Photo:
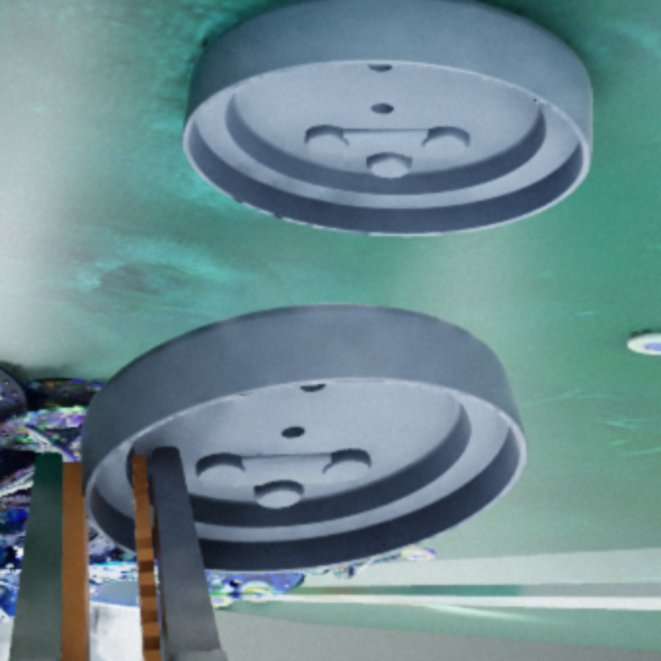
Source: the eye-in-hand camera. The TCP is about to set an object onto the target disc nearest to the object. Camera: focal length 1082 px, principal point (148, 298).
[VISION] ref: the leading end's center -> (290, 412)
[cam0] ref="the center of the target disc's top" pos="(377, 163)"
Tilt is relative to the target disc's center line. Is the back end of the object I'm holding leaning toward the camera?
Yes.
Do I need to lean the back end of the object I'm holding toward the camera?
No.
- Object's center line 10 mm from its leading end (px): (299, 472)
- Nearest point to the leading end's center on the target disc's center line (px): (355, 419)
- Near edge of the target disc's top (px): (394, 60)
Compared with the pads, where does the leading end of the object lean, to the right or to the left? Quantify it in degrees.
0°
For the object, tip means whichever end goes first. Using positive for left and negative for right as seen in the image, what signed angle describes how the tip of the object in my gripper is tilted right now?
14°
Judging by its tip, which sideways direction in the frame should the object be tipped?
Right
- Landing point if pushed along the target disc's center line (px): (316, 159)
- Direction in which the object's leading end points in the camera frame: [-0.07, -0.82, 0.57]
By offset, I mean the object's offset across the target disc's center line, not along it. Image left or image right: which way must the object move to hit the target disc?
Image right
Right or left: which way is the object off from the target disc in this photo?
It's off to the left.
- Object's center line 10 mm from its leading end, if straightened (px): (283, 478)
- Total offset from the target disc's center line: 9.8 mm
